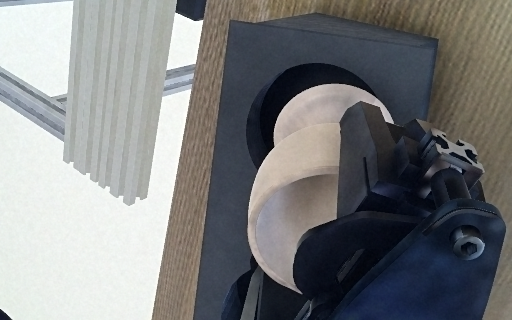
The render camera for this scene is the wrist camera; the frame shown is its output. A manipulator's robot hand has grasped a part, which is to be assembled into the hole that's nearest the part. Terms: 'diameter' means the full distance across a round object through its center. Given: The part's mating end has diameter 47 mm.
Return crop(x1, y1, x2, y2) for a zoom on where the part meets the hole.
crop(230, 20, 510, 300)
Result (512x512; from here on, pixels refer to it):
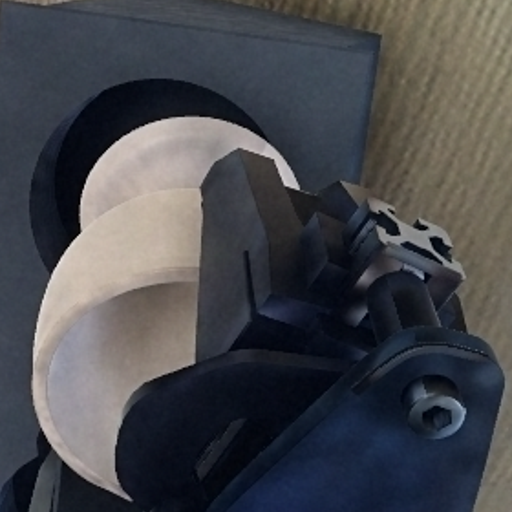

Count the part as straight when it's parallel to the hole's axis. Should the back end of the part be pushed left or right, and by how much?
Left, 1.6°

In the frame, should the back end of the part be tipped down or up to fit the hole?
up

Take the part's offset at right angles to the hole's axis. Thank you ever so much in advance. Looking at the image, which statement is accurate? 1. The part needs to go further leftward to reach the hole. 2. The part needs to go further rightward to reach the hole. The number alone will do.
1

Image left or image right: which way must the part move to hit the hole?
Image left

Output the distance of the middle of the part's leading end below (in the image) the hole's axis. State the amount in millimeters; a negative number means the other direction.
-0.3

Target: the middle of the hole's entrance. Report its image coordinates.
[155, 208]

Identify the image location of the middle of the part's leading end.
[190, 214]

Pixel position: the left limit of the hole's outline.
[29, 205]

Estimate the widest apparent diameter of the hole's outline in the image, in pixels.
258

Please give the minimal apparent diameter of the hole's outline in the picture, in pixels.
253

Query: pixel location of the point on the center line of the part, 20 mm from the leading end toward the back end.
[188, 269]

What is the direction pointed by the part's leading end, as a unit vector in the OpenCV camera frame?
[0.12, -0.52, 0.84]

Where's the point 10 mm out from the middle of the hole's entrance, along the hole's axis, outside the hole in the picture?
[152, 216]

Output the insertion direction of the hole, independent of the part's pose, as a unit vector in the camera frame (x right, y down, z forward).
[0.16, -0.20, 0.97]

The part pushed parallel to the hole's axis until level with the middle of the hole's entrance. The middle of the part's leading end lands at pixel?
[191, 208]

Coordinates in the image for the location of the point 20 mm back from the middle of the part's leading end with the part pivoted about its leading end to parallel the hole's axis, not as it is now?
[186, 232]
